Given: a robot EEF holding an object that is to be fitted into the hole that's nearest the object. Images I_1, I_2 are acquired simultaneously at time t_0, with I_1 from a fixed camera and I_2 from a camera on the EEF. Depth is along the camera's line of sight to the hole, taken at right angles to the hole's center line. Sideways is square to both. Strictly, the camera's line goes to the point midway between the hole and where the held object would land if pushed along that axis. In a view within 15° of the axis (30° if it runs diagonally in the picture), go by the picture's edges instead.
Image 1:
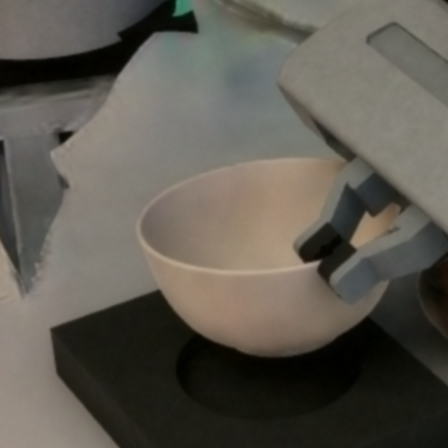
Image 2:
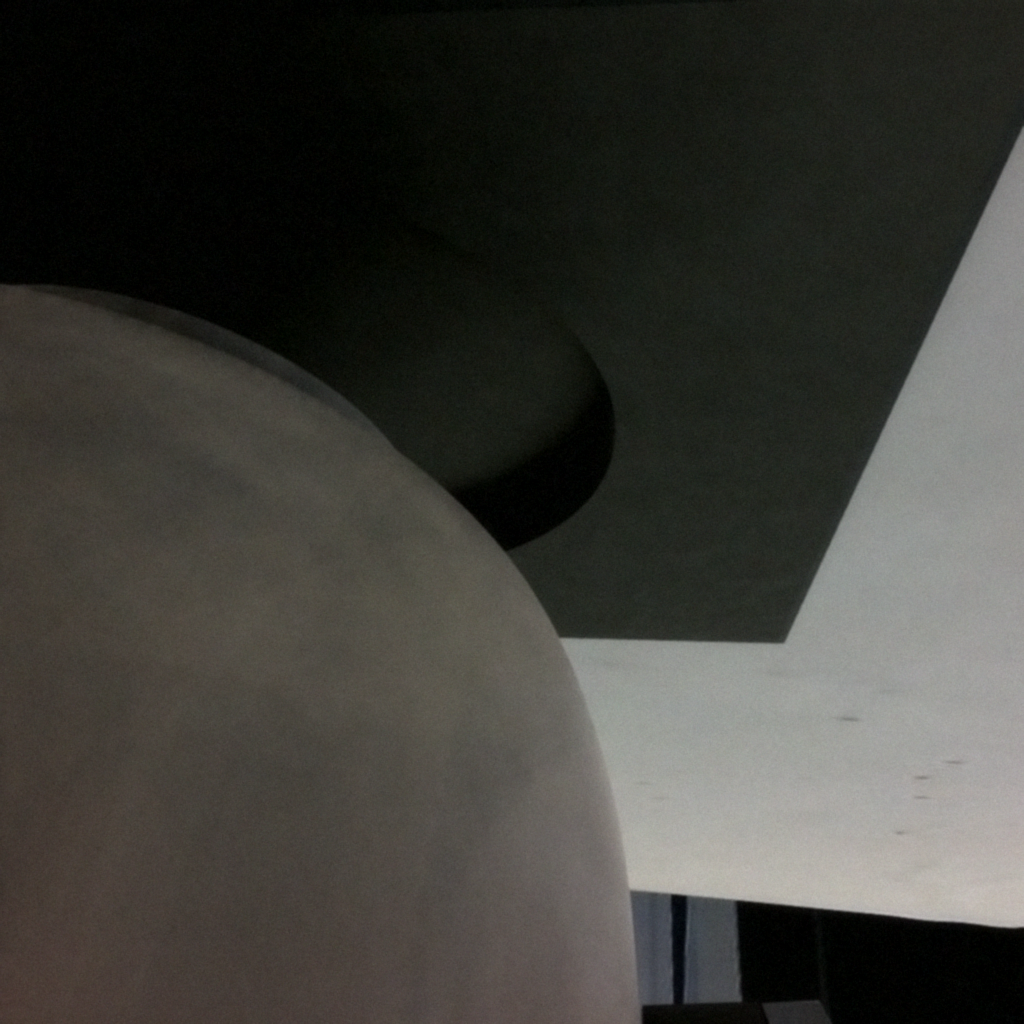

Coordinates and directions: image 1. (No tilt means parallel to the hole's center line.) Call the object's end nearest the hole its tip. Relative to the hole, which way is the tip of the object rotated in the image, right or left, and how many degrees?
Right, 3 degrees

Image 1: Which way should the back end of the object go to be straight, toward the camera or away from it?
Toward the camera, by 7°.

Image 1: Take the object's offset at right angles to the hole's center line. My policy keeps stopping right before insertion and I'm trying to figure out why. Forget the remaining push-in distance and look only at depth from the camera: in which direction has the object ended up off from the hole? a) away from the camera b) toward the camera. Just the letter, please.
a

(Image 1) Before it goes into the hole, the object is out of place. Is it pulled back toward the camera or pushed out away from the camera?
Pushed out

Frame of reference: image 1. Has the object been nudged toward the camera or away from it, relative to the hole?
Away from it

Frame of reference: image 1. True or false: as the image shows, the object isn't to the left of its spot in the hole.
True

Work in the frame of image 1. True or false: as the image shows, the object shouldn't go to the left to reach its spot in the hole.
False
